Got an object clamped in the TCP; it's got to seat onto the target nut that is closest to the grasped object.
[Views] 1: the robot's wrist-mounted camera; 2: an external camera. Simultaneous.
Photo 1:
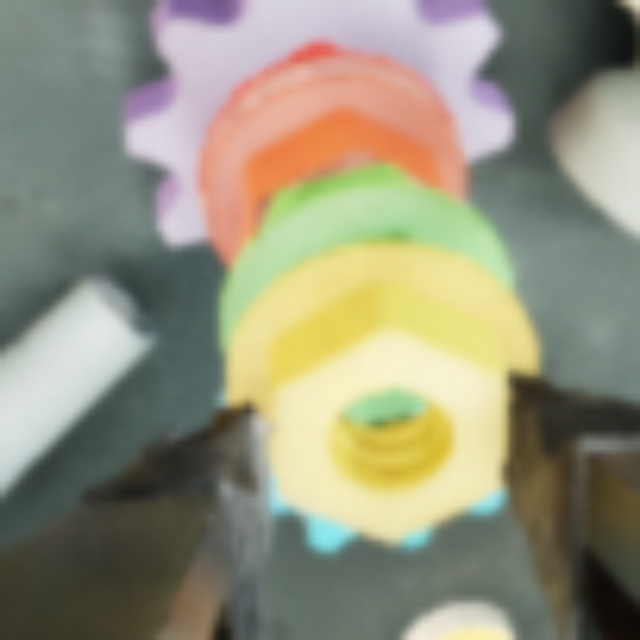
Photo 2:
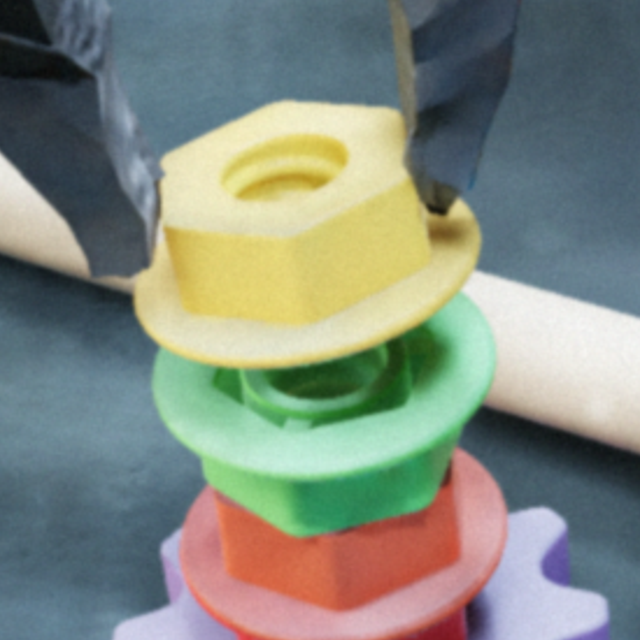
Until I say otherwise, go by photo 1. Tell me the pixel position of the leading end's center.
(381, 376)
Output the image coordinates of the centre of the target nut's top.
(368, 315)
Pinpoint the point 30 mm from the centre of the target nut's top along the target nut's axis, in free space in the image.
(417, 495)
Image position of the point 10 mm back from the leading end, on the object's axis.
(388, 428)
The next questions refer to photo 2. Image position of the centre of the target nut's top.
(323, 356)
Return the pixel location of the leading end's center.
(308, 274)
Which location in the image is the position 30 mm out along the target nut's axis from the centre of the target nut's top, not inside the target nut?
(290, 111)
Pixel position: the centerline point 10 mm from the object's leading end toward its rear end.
(288, 187)
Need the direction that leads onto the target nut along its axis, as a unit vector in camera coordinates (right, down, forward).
[0.08, 0.78, 0.62]
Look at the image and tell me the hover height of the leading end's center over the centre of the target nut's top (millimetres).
10.8 mm
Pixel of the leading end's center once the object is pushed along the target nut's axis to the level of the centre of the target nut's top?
(320, 359)
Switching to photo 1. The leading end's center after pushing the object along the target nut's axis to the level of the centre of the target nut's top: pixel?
(365, 318)
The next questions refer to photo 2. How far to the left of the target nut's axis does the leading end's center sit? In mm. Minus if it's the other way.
0.3
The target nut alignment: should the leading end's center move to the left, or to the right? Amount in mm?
right, 0.3 mm
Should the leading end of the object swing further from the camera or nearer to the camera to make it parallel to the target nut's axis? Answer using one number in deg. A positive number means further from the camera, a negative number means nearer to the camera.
7
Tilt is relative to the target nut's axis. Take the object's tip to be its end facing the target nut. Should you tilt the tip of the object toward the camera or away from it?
away
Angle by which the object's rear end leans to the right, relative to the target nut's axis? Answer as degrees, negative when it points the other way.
-5
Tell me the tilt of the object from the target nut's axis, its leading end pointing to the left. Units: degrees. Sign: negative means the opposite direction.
-5
